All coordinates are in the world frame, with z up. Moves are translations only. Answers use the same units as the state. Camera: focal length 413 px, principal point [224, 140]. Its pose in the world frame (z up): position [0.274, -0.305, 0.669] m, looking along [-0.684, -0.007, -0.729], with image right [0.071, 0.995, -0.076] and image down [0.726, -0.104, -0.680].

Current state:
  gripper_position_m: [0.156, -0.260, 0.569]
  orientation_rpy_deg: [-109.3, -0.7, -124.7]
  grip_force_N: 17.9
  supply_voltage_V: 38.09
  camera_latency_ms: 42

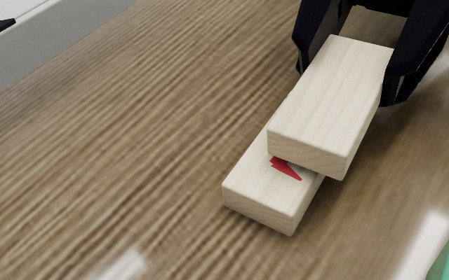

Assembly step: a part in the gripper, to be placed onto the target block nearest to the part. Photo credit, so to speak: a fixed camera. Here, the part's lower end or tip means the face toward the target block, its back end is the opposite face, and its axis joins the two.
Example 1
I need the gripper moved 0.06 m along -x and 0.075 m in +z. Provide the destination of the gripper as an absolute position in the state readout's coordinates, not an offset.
[0.096, -0.260, 0.644]

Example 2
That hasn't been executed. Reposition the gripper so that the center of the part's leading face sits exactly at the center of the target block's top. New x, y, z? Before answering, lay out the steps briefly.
Now at [0.156, -0.260, 0.569]
Move by [0.009, -0.017, -0.005]
x: 0.156 + 0.009 = 0.165
y: -0.260 - 0.017 = -0.277
z: 0.569 - 0.005 = 0.564
Answer: [0.165, -0.277, 0.564]
